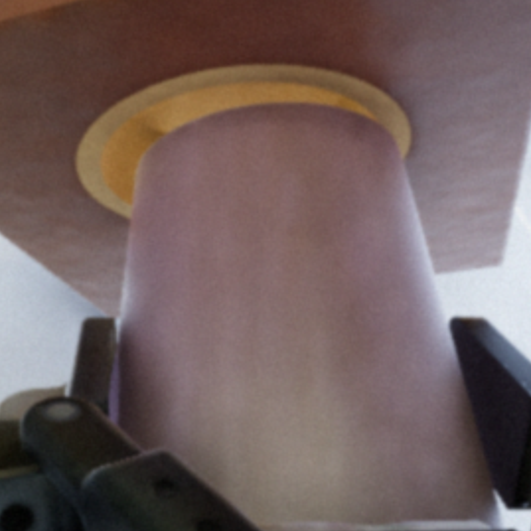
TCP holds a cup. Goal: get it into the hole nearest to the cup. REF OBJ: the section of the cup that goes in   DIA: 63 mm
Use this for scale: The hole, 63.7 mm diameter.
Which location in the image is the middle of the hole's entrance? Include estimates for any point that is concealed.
x=240, y=165
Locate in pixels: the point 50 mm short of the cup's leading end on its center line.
x=280, y=389
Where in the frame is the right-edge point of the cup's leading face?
x=396, y=152
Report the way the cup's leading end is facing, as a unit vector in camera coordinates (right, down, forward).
[-0.03, -0.96, 0.27]
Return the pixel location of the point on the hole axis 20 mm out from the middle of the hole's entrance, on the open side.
x=246, y=246
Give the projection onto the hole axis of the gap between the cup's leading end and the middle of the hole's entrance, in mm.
2.8 mm
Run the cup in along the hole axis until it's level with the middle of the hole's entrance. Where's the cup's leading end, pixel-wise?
x=263, y=153
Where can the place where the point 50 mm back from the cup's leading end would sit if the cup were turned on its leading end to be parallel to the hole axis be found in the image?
x=282, y=387
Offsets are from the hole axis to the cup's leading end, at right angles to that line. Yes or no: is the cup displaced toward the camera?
Yes
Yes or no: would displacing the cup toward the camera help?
No
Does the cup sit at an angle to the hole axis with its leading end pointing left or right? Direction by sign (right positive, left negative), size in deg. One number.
1
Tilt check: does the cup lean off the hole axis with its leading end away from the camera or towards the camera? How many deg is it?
towards, 3°
